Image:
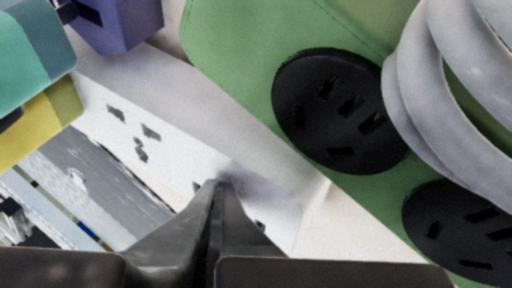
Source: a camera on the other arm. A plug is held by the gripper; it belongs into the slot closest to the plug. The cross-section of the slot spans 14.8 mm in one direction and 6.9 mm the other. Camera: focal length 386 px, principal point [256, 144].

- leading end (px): [64, 5]
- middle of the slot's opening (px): [86, 12]
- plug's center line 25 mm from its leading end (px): [7, 36]
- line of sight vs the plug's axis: 58°
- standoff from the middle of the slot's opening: 1.4 mm
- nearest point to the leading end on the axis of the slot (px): [83, 14]
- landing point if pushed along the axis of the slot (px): [68, 4]
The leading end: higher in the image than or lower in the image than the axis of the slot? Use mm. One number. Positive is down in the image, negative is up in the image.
-5.5
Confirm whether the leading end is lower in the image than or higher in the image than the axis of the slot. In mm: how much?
higher, 5.5 mm
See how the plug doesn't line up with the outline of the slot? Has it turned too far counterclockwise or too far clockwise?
counterclockwise
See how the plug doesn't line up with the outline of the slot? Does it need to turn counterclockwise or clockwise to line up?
clockwise
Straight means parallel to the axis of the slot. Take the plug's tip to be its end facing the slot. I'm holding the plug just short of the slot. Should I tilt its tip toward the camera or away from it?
Toward the camera.
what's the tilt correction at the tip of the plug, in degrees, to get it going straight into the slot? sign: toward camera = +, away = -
+5°
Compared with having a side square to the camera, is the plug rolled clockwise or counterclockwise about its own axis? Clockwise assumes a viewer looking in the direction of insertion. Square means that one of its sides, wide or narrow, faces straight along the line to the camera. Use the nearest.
clockwise
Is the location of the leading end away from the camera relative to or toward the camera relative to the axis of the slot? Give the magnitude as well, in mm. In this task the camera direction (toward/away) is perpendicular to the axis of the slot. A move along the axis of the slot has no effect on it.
away, 8.6 mm
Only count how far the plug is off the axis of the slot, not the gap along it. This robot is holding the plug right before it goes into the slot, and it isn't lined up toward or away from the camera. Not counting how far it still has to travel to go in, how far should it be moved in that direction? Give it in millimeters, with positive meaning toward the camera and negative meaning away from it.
+8.6 mm
